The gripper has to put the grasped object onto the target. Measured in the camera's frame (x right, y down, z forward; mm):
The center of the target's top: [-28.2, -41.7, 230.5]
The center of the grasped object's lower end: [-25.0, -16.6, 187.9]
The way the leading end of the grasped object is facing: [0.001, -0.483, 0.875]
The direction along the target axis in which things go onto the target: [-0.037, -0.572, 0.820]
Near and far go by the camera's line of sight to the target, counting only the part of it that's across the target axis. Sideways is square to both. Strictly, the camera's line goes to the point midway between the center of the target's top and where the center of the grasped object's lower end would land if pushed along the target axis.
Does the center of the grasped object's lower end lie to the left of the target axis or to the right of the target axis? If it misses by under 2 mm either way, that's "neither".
neither

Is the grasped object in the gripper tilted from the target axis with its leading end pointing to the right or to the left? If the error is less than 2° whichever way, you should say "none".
Right

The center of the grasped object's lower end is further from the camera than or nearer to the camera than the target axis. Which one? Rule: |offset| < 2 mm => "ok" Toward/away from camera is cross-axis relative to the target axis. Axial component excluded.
Nearer

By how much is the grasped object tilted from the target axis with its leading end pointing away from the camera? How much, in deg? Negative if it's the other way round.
5
